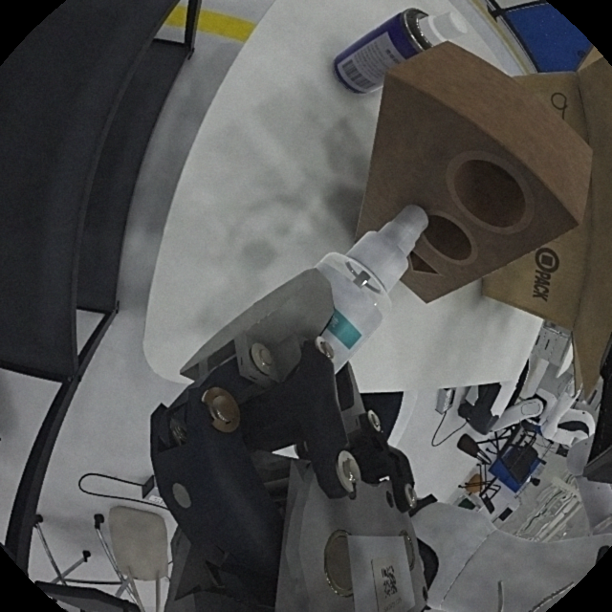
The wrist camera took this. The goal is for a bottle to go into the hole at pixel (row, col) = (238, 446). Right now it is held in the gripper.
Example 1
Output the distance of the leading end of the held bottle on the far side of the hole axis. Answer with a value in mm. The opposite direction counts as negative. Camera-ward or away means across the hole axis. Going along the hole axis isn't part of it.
-4.0
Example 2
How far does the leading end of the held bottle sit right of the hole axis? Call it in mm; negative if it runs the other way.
-19.1
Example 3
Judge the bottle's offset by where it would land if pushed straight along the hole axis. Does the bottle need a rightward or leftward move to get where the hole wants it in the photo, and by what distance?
Rightward, 19.1 mm
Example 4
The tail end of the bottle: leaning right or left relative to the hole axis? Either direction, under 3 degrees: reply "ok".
ok
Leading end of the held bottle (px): (417, 214)
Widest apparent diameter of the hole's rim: 59 px
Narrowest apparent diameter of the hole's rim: 32 px
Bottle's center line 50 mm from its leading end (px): (356, 284)
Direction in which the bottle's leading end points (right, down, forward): [0.68, -0.74, 0.05]
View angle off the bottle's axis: 56.9 degrees
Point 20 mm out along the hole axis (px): (426, 265)
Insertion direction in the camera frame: [0.67, -0.74, 0.05]
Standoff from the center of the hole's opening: 2.3 mm
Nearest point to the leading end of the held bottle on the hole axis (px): (443, 241)
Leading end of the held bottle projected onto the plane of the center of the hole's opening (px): (420, 212)
